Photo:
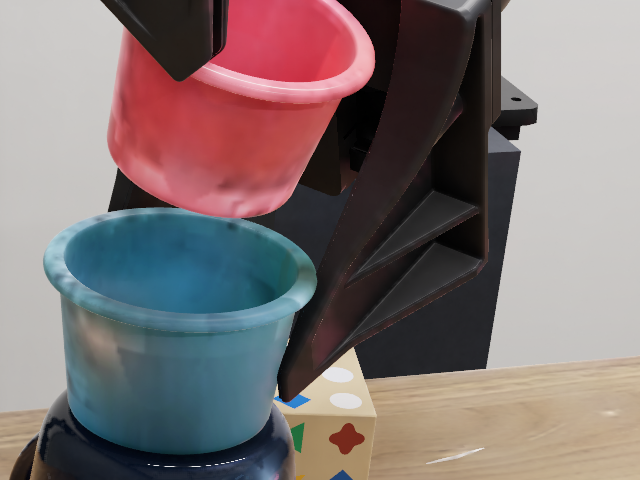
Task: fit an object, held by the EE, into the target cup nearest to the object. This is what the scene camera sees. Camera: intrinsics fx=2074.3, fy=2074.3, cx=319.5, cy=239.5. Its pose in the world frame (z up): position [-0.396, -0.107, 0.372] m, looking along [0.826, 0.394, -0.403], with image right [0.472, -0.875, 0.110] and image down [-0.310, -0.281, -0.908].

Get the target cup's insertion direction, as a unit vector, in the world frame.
[0.00, 0.00, -1.00]

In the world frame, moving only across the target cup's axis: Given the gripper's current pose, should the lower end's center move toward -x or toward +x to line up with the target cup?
-x

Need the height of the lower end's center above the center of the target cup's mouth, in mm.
29

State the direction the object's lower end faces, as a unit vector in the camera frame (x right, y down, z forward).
[-0.30, 0.79, 0.53]

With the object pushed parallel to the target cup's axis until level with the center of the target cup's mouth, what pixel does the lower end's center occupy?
(190, 259)

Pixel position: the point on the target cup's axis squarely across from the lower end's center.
(190, 162)

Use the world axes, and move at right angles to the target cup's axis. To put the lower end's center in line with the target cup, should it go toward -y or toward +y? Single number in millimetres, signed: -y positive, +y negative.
-2

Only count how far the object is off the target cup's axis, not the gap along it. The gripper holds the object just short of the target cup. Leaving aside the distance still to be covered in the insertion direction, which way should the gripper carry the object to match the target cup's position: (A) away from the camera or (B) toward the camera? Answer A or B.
B

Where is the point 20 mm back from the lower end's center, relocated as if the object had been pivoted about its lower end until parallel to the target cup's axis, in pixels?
(206, 93)

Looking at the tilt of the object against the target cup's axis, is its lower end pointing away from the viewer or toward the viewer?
Away

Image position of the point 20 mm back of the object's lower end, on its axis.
(220, 101)

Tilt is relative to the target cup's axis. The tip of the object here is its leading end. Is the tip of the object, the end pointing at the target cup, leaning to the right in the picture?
No

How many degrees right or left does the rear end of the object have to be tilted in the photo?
11° left.

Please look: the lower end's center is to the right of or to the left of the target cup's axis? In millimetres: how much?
3 mm right

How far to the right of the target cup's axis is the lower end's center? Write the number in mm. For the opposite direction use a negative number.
3

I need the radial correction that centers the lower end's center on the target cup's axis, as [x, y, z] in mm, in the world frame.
[-2.3, 1.7, 0.0]

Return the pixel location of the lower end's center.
(200, 162)

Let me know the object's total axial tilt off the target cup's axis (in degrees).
15
